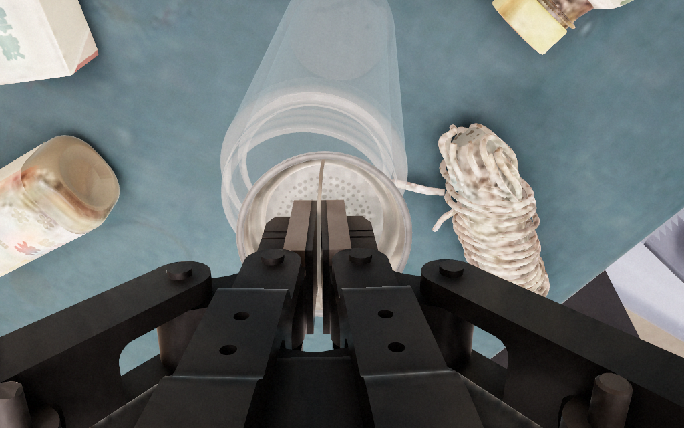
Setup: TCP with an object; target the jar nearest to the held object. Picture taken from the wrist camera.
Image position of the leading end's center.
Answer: (324, 222)

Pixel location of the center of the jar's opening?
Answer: (308, 205)

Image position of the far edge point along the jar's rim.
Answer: (299, 265)

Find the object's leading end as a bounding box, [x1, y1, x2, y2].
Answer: [257, 156, 391, 283]

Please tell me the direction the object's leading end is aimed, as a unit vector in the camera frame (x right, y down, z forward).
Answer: [-0.03, -0.31, 0.95]

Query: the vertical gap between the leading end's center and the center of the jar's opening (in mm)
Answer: 8.4 mm

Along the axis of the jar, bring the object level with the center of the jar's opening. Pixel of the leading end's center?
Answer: (326, 206)

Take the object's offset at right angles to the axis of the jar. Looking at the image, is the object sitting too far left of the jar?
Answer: No

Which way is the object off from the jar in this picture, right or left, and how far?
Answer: Right, 6.1 mm

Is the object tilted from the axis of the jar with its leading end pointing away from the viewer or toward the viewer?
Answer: Away

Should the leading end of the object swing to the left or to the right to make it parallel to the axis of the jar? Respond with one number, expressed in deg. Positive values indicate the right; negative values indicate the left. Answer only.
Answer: 2
